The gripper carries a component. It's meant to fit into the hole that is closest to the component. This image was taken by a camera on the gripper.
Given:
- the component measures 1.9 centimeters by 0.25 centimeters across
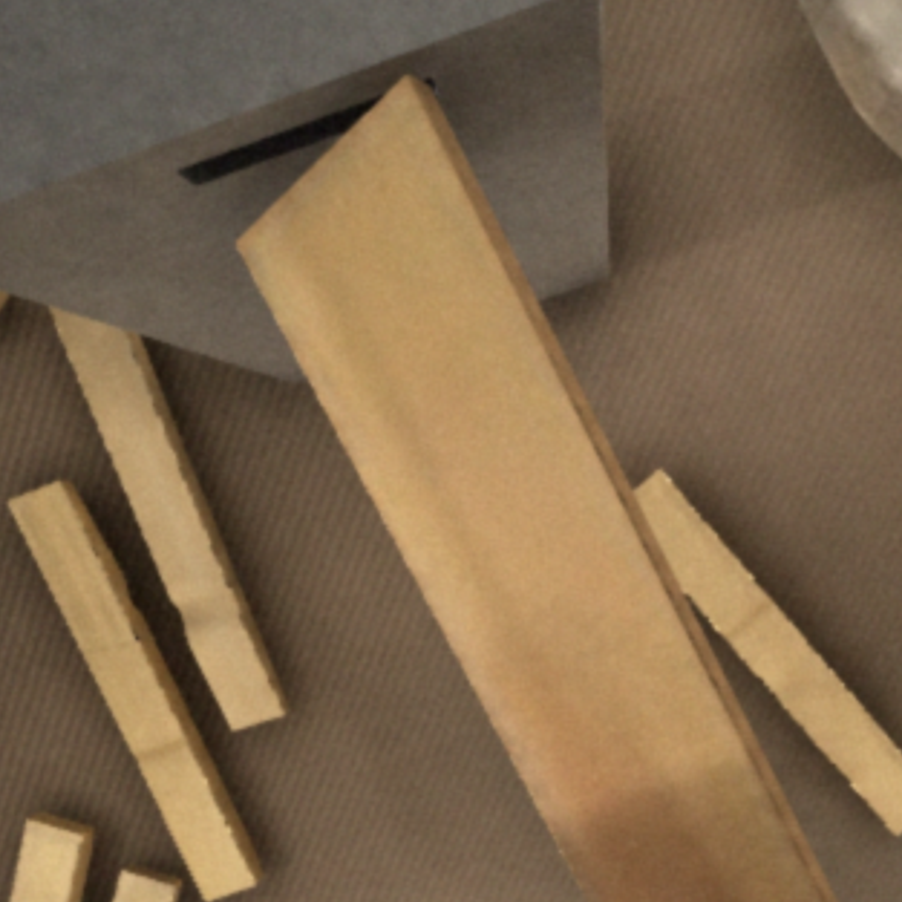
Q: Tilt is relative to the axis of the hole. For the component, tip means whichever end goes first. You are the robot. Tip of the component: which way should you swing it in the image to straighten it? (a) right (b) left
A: a
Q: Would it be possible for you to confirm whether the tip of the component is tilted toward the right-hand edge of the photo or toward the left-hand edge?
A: It is tilted toward the left-hand edge.
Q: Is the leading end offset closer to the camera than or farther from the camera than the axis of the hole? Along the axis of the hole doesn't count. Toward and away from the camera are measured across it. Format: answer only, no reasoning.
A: closer
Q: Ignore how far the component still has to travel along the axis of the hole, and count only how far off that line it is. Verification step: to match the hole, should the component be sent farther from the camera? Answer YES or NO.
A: YES
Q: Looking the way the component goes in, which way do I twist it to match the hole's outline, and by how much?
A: Clockwise, 23°
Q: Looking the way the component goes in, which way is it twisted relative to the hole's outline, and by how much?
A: Counterclockwise, 23°
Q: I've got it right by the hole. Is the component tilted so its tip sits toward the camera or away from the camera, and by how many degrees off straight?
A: Tip away from the camera, 6°
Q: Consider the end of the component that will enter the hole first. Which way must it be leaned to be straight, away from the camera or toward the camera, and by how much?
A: Toward the camera, 6°
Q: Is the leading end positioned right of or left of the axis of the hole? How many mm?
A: 0.3 mm right
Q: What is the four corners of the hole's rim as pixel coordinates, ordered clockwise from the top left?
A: (174, 171), (431, 77), (440, 97), (195, 186)
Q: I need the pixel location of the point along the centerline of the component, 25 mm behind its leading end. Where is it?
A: (490, 484)
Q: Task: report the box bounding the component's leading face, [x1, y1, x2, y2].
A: [233, 71, 430, 248]
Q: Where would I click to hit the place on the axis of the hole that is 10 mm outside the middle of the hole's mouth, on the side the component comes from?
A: (359, 274)
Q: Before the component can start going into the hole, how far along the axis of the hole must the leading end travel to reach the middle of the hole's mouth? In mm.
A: 3.1 mm
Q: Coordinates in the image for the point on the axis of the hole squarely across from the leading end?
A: (325, 178)
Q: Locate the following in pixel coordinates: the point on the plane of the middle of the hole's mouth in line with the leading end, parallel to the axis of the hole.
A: (310, 121)
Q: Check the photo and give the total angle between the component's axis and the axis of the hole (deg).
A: 10
